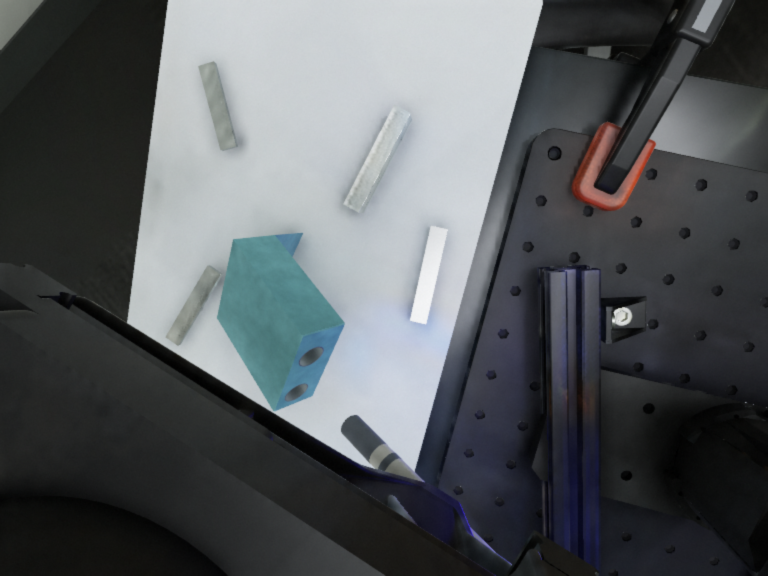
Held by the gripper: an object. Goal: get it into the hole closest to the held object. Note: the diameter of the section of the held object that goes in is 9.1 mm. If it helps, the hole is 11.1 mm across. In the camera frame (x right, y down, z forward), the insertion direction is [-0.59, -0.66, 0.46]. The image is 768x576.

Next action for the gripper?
Tilt the object's back end 8° left and 16° away from the camera, pivoting on its leading end. Shift the object 3.0 mm right and 1.8 mm towards the camera. Then push it straight in.
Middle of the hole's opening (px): (311, 356)
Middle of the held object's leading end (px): (349, 423)
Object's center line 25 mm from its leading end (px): (391, 466)
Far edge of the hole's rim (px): (314, 361)
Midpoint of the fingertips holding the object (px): (432, 510)
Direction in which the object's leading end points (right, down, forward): [-0.64, -0.41, 0.65]
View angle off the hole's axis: 63°
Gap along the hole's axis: 32.7 mm
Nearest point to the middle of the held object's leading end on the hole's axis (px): (354, 417)
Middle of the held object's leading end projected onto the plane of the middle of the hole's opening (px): (306, 362)
